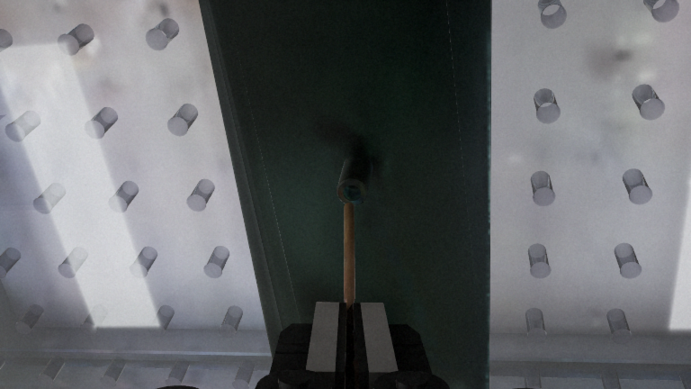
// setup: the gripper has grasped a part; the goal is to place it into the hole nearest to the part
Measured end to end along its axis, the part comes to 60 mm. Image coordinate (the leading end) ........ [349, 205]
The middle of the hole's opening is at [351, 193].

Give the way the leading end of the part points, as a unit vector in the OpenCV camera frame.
[0.00, -0.73, 0.69]
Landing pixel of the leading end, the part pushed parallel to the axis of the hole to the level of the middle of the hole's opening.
[352, 192]
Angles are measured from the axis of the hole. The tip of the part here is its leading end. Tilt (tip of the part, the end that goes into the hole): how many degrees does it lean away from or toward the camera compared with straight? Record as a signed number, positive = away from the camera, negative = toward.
-14°
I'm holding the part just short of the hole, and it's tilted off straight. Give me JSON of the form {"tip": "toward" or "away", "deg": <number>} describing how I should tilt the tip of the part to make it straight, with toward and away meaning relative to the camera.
{"tip": "away", "deg": 14}
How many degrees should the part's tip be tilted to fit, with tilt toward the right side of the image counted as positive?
10°
